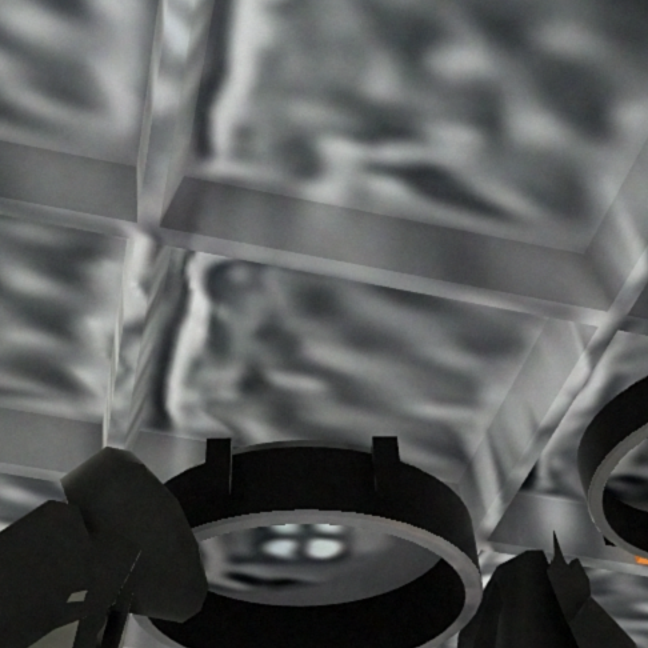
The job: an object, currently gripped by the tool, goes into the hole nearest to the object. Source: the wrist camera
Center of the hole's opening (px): x=335, y=410
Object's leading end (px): x=301, y=523
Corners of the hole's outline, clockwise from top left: x=155, y=242, x=599, y=326, x=471, y=538, x=117, y=480
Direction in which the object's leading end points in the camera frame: [0.00, -0.71, 0.71]
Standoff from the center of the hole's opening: 23.9 mm
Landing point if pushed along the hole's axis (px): x=303, y=397
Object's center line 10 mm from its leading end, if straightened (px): x=299, y=587
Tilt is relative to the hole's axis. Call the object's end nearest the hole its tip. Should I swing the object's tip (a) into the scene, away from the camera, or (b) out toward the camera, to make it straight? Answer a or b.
a
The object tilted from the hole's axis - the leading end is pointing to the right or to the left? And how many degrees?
2° left
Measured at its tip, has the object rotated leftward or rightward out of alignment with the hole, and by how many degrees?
Leftward, 2°
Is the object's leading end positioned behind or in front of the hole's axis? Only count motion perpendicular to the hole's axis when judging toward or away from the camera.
In front
